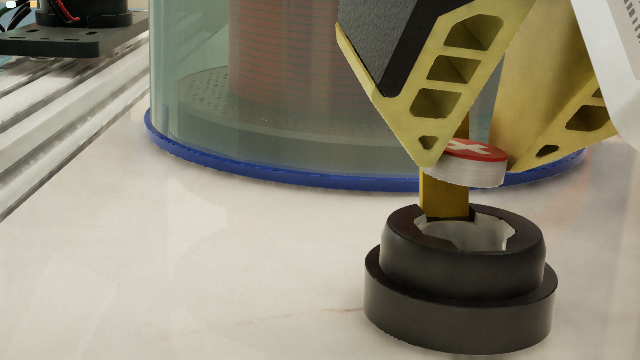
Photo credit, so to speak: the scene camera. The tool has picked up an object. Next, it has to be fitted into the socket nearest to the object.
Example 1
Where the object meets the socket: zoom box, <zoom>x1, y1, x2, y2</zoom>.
<zoom>370, 90, 580, 300</zoom>
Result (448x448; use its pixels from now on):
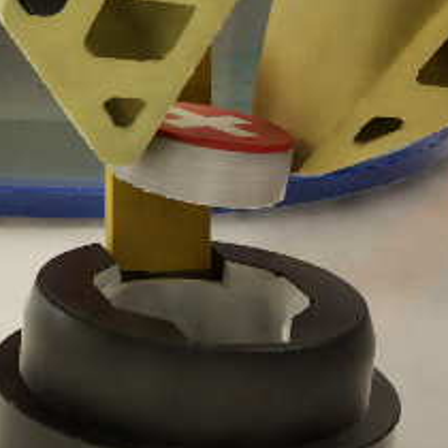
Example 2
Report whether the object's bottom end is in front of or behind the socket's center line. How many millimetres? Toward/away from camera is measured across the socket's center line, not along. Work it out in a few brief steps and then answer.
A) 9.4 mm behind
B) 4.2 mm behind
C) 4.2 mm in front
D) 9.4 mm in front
Bottom at (195, 183), socket at (206, 293)
Gap along the axis ≈ 12.9 mm
Pushed straight in, it lands at (186, 280)
Its miss has a component of 10.9 px away from the viewer
Scale that way ≈ 2.61 px/mm
Offset = 10.9 / 2.61 = 4.2 mm
Answer: B
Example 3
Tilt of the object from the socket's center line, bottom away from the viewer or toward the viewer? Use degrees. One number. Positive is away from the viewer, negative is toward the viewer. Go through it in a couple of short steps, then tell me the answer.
Bottom at (195, 183)
10 mm back along its center line: (210, 105)
If it were straight, that would be at (202, 105)
The difference has a component of 1.0 px away from the viewer
At about 1.9 px/mm, that's 1.0 / 1.9 = 0.5 mm
Its top leans asin(0.5 / 10) = 3° that way, so its bottom points toward the viewer
Answer: -3
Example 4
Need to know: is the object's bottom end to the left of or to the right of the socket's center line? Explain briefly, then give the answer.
Bottom at (195, 183), socket at (206, 293)
Gap along the axis ≈ 12.9 mm
Pushed straight in, it lands at (186, 280)
Its miss has a component of 21.3 px to the left
Scale that way ≈ 8.05 px/mm
Offset = 21.3 / 8.05 = 2.6 mm
Answer: left
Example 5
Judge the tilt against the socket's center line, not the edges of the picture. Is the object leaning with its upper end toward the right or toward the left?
Its upper end is leaning toward the right.
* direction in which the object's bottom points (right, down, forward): [-0.14, 0.96, 0.25]
